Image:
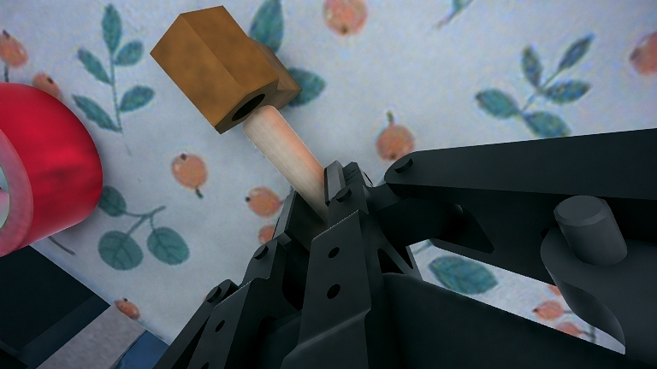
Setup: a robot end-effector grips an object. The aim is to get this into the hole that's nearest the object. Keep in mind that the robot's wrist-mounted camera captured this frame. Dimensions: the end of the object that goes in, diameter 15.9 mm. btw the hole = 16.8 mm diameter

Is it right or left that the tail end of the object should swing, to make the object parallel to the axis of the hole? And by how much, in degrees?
1 degree left
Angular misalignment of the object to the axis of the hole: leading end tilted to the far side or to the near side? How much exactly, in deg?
7 degrees to the near side
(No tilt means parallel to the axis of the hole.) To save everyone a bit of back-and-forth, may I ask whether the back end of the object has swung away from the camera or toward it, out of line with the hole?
Away
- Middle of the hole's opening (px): (248, 107)
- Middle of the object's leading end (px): (252, 112)
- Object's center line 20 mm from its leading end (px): (286, 151)
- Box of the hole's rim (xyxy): [231, 93, 265, 121]
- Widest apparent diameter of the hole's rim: 42 px
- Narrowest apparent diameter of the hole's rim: 9 px
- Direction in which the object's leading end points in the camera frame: [-0.61, -0.73, -0.30]
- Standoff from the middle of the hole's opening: 3 mm
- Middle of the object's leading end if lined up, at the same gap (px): (253, 113)
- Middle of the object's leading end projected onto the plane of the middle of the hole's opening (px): (248, 106)
